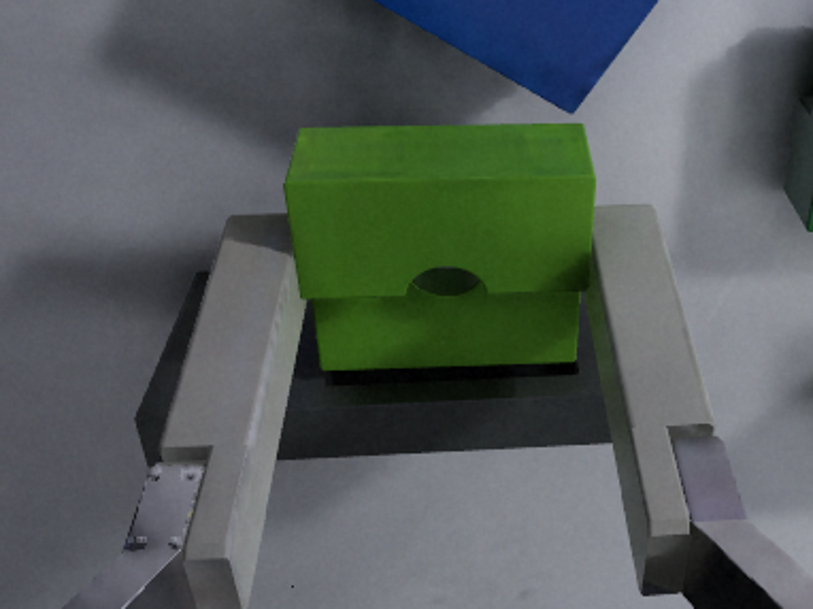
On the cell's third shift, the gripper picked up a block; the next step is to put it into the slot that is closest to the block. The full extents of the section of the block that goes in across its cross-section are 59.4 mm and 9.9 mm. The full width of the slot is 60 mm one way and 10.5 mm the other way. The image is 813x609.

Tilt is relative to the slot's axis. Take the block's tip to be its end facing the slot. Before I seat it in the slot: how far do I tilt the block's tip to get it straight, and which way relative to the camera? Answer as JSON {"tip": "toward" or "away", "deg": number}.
{"tip": "toward", "deg": 4}
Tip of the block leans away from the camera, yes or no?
Yes
